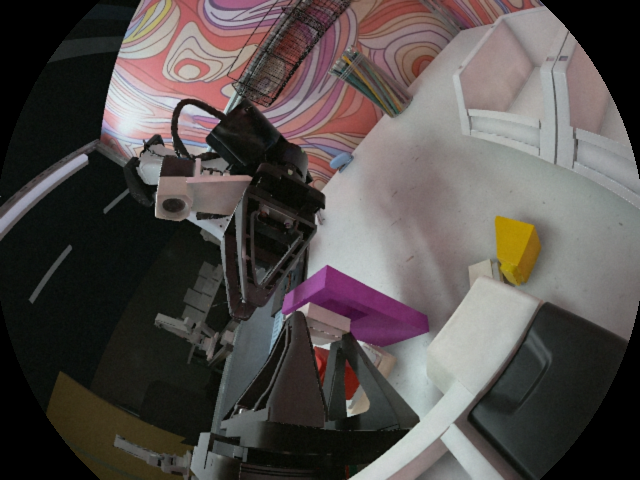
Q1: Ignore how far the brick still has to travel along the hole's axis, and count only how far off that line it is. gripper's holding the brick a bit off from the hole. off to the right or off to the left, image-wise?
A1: to the left
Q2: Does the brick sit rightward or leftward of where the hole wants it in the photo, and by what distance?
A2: Leftward, 12 mm
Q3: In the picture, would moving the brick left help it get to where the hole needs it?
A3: No
